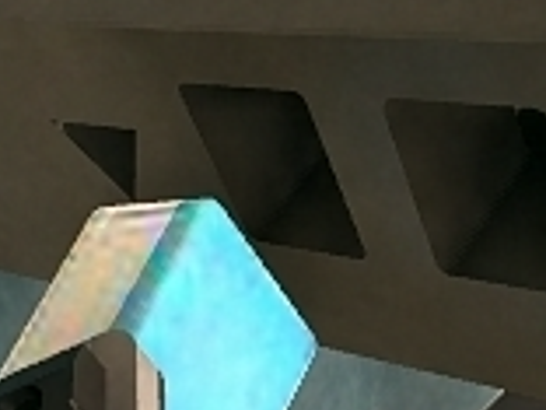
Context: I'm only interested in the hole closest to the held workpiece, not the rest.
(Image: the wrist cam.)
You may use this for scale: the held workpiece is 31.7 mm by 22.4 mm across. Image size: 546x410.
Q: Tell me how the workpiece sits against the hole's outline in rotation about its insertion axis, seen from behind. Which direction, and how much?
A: Counterclockwise, 7 degrees

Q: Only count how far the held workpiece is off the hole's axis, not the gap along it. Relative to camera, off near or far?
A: Near

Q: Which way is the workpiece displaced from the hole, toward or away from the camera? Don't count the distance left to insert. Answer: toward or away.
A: toward

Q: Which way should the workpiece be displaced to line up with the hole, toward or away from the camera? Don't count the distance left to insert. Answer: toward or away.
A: away

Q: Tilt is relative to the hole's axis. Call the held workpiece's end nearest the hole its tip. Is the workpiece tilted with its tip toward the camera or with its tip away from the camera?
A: It's tilted 3° with its tip away from the camera.

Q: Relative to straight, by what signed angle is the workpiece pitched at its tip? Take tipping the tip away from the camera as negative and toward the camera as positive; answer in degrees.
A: -3°

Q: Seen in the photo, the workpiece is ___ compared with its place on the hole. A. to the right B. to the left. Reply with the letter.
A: A

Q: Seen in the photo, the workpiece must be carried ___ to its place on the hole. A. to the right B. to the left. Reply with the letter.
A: B

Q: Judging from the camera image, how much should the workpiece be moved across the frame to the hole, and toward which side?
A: 1.5 mm toward the left

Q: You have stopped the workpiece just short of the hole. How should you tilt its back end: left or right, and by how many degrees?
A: Left, 8°

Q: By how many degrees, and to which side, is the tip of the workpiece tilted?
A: 8° to the left
